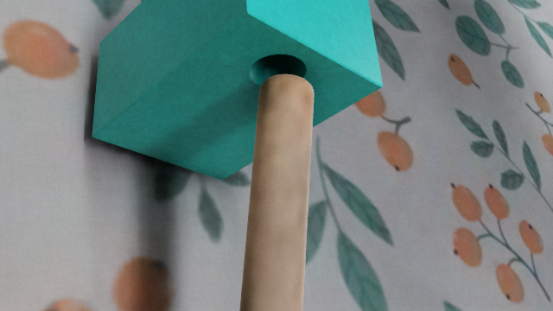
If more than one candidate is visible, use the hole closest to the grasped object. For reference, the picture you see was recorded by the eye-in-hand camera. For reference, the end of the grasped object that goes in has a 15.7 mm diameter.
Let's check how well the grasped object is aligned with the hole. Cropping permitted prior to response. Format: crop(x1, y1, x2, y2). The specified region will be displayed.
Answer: crop(170, 40, 390, 260)
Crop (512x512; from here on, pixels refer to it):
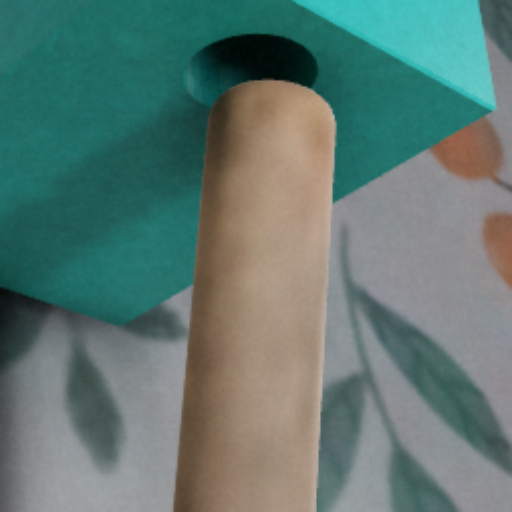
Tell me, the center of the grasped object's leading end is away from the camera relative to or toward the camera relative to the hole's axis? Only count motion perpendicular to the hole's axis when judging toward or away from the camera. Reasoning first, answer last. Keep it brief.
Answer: Leading end at (274, 93), hole at (250, 75)
Gap along the axis ≈ 1.3 mm
Pushed straight in, it lands at (273, 85)
Its miss has a component of 11.7 px away from the camera
Scale that way ≈ 4.72 px/mm
Offset = 11.7 / 4.72 = 2.5 mm
=> away
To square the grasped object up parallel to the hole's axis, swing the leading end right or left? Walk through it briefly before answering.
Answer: Leading end at (274, 93)
30 mm back along its center line: (257, 318)
If it were straight, that would be at (292, 307)
The difference has a component of 35.7 px left
At about 8.65 px/mm, that's 35.7 / 8.65 = 4.1 mm
Its rear end leans asin(4.1 / 30) = 8° that way, so its leading end points right
=> left
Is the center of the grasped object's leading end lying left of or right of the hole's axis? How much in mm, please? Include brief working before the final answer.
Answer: Leading end at (274, 93), hole at (250, 75)
Gap along the axis ≈ 1.3 mm
Pushed straight in, it lands at (273, 85)
Its miss has a component of 21.5 px right
Scale that way ≈ 8.07 px/mm
Offset = 21.5 / 8.07 = 2.7 mm
=> right, 2.7 mm
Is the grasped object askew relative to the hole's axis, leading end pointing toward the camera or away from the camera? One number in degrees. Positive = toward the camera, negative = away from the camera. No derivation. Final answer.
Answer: 6
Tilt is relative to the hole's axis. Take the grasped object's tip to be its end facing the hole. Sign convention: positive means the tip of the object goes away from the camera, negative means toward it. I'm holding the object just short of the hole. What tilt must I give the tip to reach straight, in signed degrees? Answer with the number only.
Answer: 6
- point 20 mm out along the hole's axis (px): (261, 214)
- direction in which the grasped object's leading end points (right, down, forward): [0.07, -0.92, 0.38]
